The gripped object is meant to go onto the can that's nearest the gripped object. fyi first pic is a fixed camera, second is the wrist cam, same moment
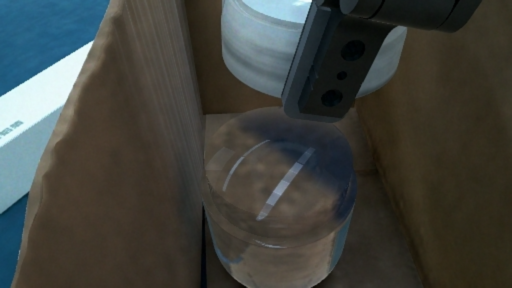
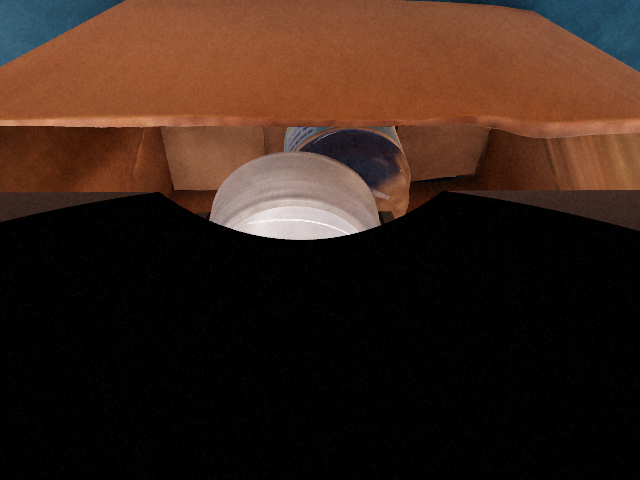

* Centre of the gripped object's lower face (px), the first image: [308, 49]
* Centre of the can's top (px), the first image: [277, 153]
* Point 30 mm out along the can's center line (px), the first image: [277, 97]
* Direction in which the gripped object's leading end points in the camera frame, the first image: [0.00, 0.71, 0.71]
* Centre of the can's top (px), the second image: [349, 205]
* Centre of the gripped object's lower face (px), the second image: [295, 224]
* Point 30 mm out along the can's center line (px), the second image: [356, 246]
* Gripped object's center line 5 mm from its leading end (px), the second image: [295, 231]
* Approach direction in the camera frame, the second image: [-0.05, -0.70, 0.71]
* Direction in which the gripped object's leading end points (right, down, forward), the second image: [-0.04, -0.67, 0.74]
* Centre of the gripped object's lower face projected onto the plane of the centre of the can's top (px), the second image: [295, 181]
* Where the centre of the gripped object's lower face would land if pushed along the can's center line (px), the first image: [304, 107]

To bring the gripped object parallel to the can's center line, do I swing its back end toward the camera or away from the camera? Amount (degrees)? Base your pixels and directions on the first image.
Toward, 1 degree

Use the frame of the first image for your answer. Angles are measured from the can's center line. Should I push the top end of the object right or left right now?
Left

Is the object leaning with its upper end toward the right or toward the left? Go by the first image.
Its upper end is leaning toward the right.

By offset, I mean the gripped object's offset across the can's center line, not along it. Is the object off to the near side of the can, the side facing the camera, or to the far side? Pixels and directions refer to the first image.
far

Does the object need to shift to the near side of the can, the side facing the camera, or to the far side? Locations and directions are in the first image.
near

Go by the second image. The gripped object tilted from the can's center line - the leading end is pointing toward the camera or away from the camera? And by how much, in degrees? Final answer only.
Away, 3 degrees

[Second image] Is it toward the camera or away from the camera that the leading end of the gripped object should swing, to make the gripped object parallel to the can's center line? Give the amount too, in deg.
Toward, 3 degrees
